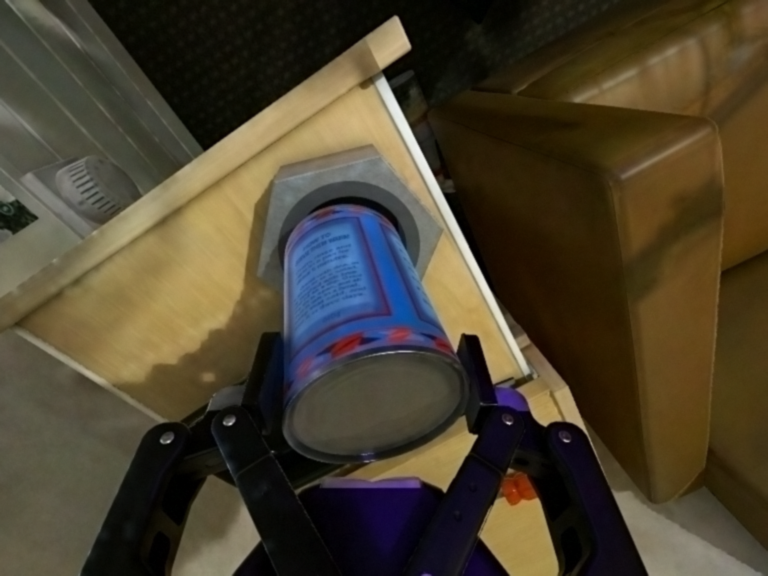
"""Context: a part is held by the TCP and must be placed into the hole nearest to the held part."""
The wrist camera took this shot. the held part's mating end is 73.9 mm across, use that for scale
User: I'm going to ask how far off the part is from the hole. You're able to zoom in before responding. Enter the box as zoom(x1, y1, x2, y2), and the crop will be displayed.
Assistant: zoom(190, 50, 610, 470)
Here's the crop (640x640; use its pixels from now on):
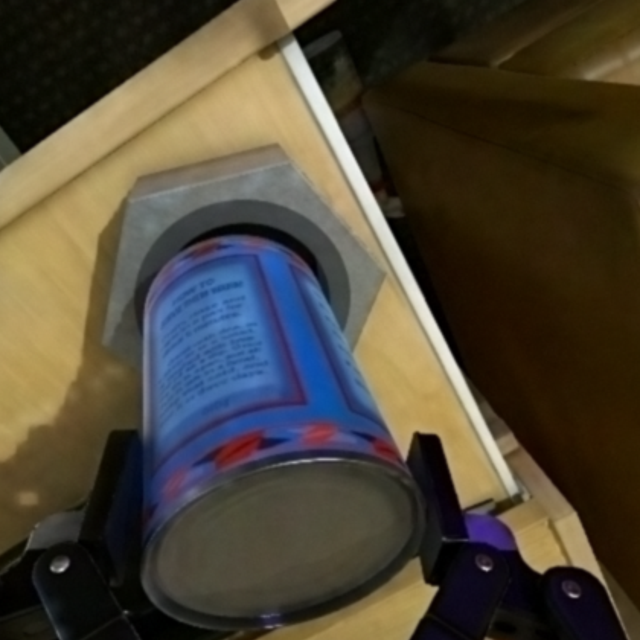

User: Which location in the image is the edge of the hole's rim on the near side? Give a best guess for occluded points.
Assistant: (233, 223)

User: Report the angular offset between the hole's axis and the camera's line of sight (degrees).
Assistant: 25°

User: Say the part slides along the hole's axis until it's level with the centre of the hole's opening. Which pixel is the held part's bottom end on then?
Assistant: (232, 295)

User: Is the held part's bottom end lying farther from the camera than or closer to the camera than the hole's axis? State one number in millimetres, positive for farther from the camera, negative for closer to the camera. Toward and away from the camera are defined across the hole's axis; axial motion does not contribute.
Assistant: -7

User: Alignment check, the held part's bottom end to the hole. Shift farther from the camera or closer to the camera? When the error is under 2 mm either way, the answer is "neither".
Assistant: Farther

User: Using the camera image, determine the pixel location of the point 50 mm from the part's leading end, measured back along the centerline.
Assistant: (253, 395)

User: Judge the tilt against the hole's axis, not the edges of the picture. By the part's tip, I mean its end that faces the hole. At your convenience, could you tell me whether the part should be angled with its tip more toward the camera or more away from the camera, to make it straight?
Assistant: Away

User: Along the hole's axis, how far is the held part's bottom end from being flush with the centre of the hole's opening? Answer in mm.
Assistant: 21 mm

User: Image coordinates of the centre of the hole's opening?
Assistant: (245, 308)

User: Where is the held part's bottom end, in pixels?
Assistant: (235, 316)

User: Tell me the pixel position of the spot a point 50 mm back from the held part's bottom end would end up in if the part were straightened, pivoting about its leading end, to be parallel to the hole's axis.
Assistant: (244, 380)

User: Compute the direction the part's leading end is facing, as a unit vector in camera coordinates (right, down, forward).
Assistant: [-0.21, -0.62, 0.76]
